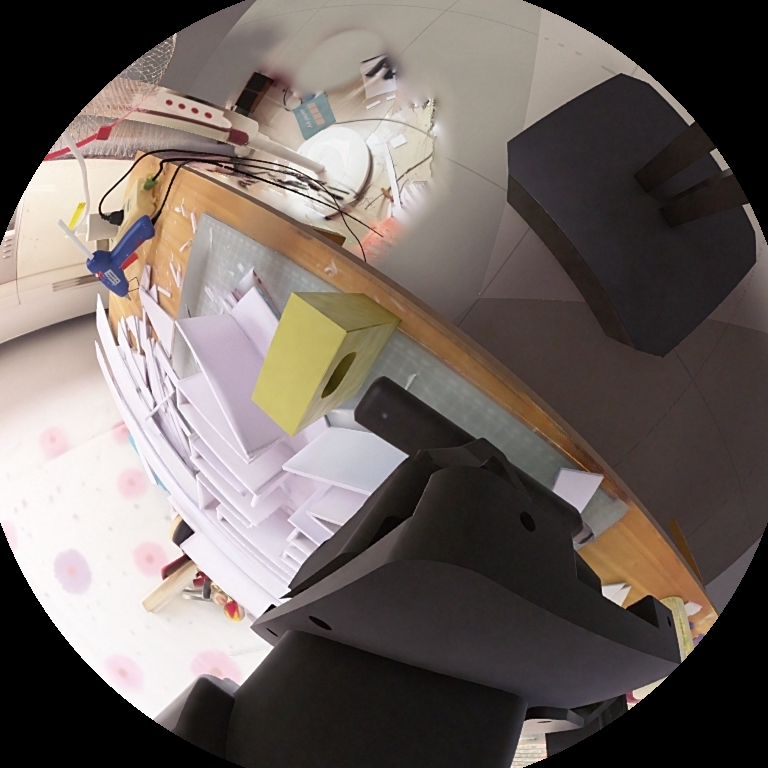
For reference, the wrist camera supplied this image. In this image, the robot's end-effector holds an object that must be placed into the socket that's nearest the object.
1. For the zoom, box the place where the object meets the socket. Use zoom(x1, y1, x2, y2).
zoom(320, 330, 490, 500)
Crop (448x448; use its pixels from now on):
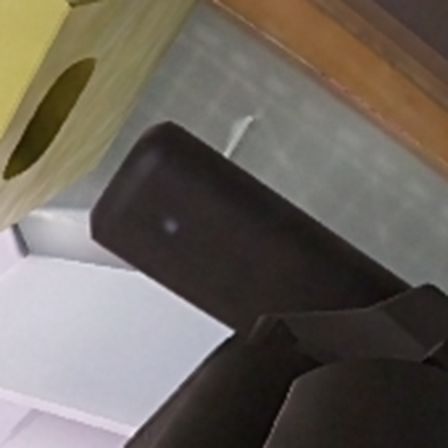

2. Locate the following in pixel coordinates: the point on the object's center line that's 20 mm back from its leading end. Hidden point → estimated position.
(217, 238)

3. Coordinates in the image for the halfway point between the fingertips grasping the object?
(406, 353)

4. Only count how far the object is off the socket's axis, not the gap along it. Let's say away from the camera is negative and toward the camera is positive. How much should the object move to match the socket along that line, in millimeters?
-5.3 mm

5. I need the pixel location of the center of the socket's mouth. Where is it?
(49, 119)

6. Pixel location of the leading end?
(117, 171)

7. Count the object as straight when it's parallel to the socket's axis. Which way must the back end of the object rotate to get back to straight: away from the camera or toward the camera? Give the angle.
Toward the camera, 8°

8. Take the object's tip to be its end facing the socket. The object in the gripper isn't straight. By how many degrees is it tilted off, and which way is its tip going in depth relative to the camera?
8°, tip toward the camera

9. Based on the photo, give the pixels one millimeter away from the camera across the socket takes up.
1.6

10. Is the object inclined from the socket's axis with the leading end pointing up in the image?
No

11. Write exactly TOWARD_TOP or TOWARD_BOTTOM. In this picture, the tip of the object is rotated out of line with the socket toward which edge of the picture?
TOWARD_BOTTOM

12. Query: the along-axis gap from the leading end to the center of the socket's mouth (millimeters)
16.3

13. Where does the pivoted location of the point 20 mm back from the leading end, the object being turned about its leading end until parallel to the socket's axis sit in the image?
(213, 246)

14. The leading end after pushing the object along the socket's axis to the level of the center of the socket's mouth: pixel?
(43, 113)

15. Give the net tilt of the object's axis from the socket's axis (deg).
9
